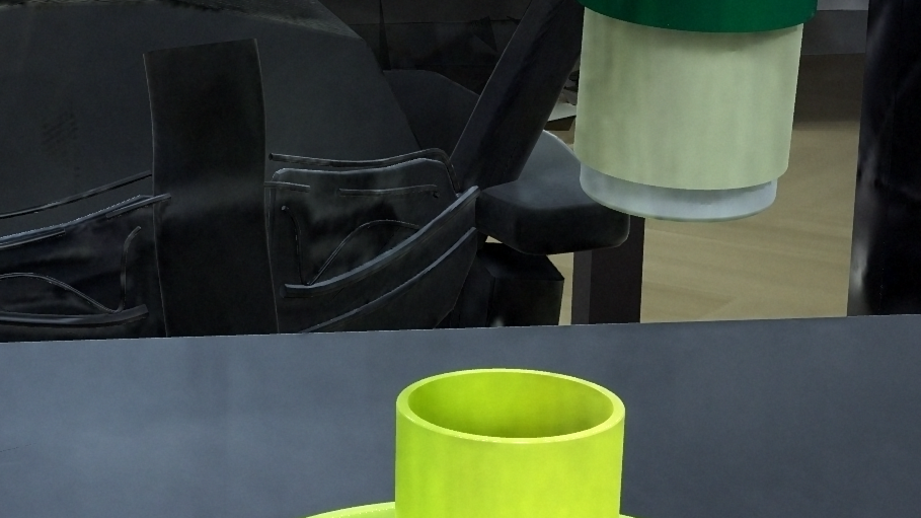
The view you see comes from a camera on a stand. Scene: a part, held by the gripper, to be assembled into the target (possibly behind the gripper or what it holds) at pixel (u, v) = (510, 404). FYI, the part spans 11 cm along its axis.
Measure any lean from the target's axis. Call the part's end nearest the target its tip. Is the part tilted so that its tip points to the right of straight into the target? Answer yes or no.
no

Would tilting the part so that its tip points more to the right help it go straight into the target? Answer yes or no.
yes

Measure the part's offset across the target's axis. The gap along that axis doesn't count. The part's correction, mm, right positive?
-20.4 mm

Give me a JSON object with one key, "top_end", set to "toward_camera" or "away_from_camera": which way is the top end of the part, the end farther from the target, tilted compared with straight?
{"top_end": "toward_camera"}

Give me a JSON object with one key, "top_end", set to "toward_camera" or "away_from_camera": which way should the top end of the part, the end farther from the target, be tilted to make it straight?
{"top_end": "away_from_camera"}

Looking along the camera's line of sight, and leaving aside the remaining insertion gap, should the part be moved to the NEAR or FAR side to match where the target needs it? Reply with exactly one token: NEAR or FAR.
FAR

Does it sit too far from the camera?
No.

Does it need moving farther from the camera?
Yes.
